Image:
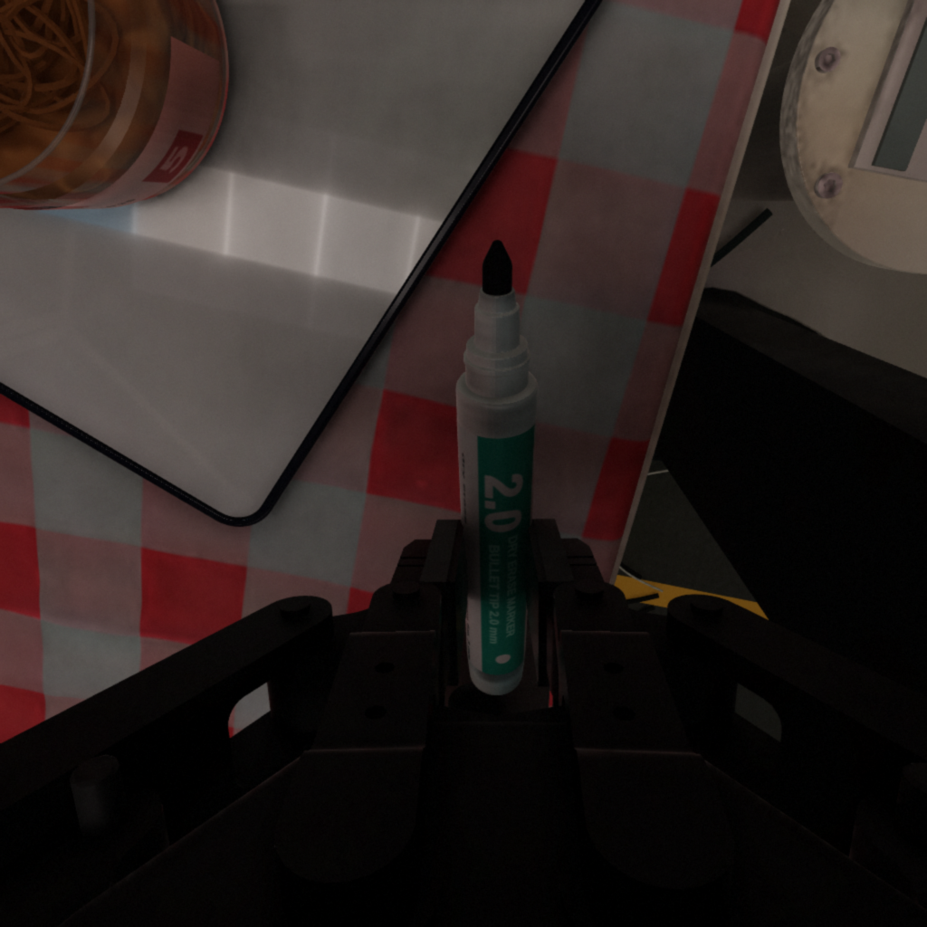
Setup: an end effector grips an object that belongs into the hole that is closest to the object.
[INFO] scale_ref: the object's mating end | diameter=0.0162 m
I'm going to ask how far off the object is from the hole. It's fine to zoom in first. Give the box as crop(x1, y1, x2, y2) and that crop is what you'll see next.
crop(290, 420, 660, 790)
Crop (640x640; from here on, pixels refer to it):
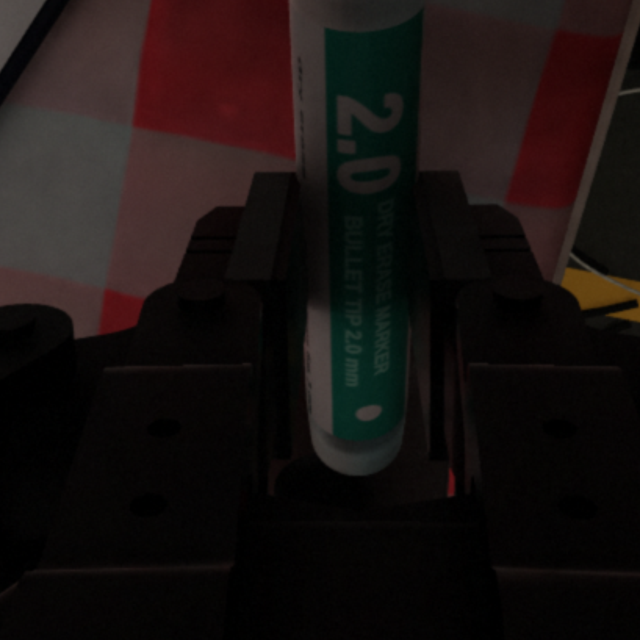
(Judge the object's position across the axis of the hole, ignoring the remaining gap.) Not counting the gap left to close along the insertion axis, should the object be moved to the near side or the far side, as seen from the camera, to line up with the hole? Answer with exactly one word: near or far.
near
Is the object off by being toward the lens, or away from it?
Away from the lens, 4 mm.
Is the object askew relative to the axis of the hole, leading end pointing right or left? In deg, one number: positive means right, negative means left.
+1
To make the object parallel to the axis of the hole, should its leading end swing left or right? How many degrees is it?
Left, 1 deg
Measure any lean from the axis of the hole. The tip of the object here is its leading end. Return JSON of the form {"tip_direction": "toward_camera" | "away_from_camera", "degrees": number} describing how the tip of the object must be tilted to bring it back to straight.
{"tip_direction": "toward_camera", "degrees": 17}
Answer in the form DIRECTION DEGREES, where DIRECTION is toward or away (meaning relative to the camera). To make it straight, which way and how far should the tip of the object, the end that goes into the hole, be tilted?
toward 17
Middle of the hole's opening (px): (324, 488)
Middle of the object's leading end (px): (356, 438)
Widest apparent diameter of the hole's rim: 102 px
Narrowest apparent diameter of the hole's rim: 73 px
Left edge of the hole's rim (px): (273, 487)
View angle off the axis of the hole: 48 deg
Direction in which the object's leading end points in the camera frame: [0.03, 0.78, 0.63]
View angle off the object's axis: 33 deg
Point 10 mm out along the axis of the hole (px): (324, 440)
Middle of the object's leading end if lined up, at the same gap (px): (324, 455)
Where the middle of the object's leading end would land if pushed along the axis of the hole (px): (356, 471)
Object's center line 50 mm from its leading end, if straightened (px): (360, 174)
